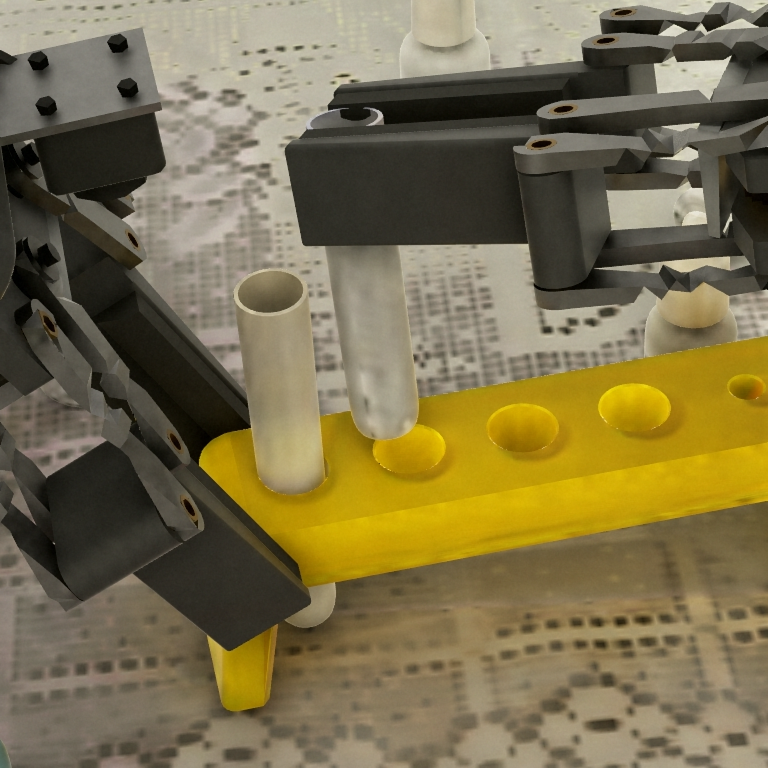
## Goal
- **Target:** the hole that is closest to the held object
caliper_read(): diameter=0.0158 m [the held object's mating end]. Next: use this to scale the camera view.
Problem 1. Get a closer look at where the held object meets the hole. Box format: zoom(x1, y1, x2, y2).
zoom(150, 150, 530, 530)
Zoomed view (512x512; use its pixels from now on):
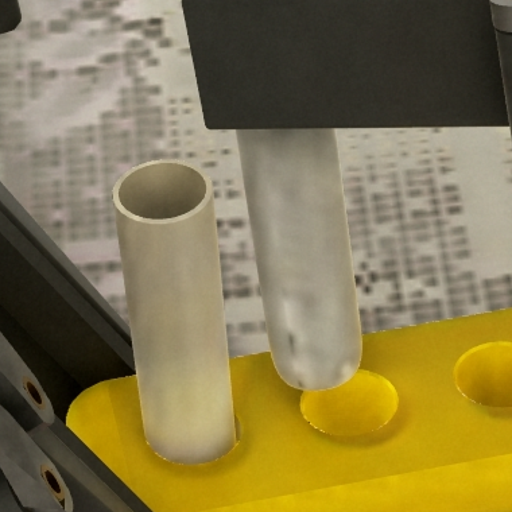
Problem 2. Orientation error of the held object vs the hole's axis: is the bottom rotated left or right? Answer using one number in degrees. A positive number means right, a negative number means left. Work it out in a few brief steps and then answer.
Bottom at (320, 378)
30 mm back along its center line: (298, 218)
If it were straight, that would be at (312, 244)
The difference has a component of 12.7 px left
At about 6.01 px/mm, that's 12.7 / 6.01 = 2.1 mm
Its top leans asin(2.1 / 30) = 4° that way, so its bottom points right
Answer: +4
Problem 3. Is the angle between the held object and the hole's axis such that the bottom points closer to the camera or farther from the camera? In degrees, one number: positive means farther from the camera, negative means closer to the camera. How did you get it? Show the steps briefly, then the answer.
If it were straight, the held object would be seen about 48° from end-on
It's seen about 64° from end-on
Its top leans 64 - 48 = 16° farther from the camera, so its bottom points closer to the camera
Answer: -16
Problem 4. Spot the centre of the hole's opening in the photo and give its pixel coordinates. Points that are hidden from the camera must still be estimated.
(349, 401)
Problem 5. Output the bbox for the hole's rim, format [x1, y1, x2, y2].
[303, 370, 395, 433]
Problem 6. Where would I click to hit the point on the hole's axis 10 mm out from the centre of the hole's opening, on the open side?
(346, 358)
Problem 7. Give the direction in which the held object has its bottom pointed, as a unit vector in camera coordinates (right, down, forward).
[0.13, 0.90, 0.42]
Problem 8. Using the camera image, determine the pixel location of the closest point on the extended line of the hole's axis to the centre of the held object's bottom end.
(348, 380)
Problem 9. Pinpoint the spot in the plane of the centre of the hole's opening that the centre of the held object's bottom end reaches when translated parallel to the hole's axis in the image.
(322, 399)
